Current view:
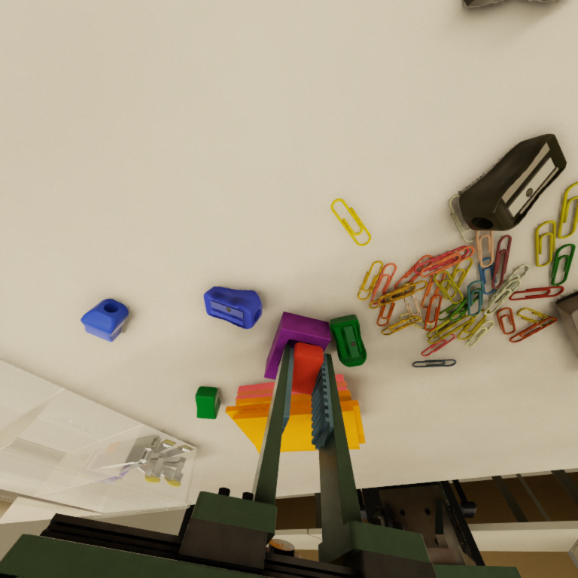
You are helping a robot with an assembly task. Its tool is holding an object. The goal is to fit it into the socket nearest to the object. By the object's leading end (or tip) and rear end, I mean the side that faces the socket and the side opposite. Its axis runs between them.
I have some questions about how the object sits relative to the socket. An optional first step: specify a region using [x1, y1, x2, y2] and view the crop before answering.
[240, 320, 340, 420]
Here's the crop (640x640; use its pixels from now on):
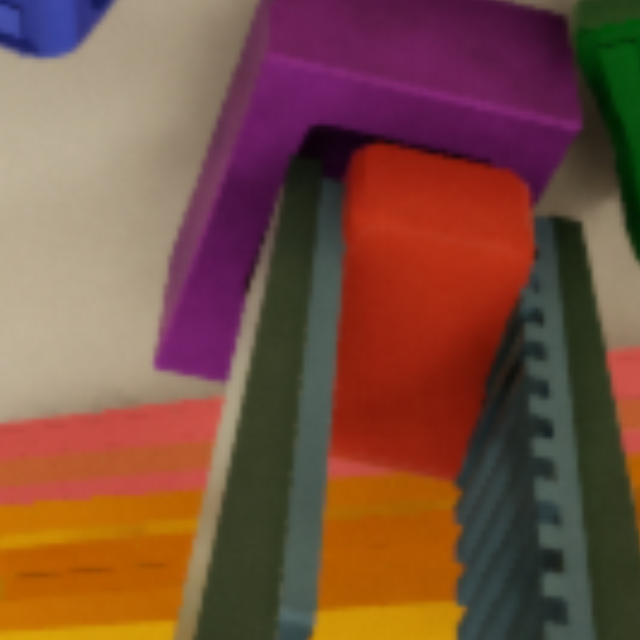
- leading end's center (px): (402, 262)
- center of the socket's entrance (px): (357, 246)
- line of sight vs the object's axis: 50.4 degrees
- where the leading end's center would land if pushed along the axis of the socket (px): (402, 247)
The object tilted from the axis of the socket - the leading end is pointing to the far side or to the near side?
far side
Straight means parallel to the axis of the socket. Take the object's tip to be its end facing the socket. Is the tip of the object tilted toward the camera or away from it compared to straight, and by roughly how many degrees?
Away from the camera, 3.4°
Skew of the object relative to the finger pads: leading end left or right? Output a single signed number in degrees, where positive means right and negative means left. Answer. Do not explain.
-1.1
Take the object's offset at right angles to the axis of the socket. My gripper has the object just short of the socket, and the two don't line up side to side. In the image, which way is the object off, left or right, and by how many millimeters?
Right, 5.0 mm
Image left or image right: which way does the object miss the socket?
Image right
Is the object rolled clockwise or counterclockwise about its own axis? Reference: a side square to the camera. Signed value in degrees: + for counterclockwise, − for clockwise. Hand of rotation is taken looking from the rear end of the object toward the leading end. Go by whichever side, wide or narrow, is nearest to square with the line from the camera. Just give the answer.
-14.3
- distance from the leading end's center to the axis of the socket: 0.0050 m
